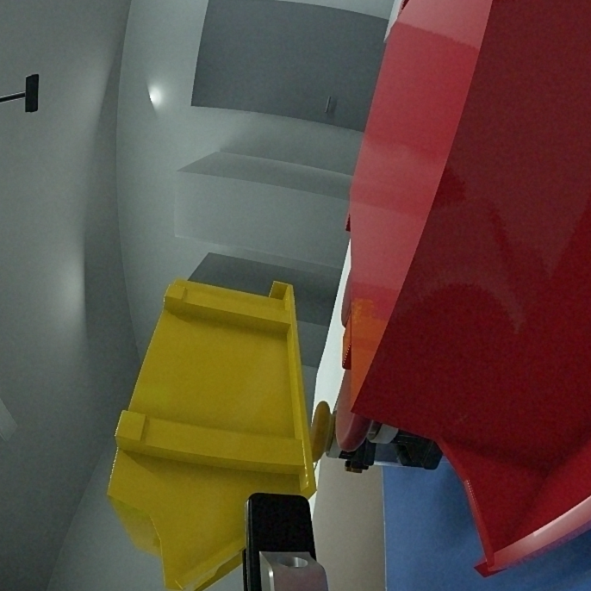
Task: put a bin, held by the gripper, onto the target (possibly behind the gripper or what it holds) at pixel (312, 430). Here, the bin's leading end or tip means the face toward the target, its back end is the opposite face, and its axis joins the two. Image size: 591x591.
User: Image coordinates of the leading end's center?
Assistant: [274, 420]
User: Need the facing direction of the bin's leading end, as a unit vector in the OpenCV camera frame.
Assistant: [0.93, 0.20, 0.31]
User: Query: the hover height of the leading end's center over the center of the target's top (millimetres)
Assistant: 24.3 mm
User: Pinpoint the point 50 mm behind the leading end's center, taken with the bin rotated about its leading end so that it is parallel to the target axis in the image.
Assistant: [197, 402]
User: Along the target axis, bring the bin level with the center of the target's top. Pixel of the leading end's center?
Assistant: [313, 427]
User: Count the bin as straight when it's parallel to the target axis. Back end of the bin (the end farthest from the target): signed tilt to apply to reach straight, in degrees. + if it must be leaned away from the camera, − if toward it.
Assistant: 13°
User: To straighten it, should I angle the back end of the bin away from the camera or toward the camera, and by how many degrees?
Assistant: Away from the camera, 13 degrees
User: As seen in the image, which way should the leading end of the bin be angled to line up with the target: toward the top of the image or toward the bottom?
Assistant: bottom
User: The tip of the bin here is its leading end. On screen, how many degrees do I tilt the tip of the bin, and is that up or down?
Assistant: 4°, down
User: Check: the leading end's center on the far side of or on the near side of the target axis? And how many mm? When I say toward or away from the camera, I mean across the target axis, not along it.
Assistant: Hard to tell from this view: somewhere between 19.0 mm to the near side and 7.0 mm to the far side. I'd look again from closer, or from another side.
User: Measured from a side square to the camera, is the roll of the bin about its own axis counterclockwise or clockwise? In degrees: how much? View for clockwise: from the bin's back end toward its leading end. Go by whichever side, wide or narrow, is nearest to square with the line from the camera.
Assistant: counterclockwise, 35°
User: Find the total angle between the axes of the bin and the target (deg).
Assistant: 14°
